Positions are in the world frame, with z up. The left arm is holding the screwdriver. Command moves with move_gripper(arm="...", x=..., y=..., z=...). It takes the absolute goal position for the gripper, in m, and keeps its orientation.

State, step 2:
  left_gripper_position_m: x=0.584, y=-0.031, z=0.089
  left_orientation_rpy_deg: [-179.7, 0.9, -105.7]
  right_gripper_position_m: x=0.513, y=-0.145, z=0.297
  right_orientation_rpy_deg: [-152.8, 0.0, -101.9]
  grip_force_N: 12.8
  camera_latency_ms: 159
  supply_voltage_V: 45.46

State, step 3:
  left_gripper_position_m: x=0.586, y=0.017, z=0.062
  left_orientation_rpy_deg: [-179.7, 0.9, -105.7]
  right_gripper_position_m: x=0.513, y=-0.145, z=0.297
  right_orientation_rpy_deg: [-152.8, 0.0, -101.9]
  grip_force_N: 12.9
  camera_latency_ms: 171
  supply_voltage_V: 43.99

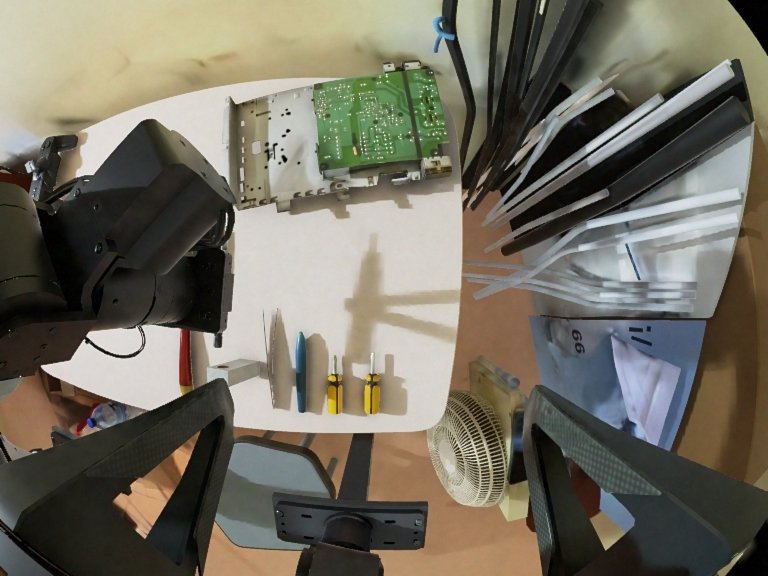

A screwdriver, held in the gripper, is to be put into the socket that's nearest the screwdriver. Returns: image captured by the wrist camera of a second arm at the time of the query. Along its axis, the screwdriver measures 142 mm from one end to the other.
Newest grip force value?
12.9 N
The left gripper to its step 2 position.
move_gripper(arm="left", x=0.584, y=-0.031, z=0.089)
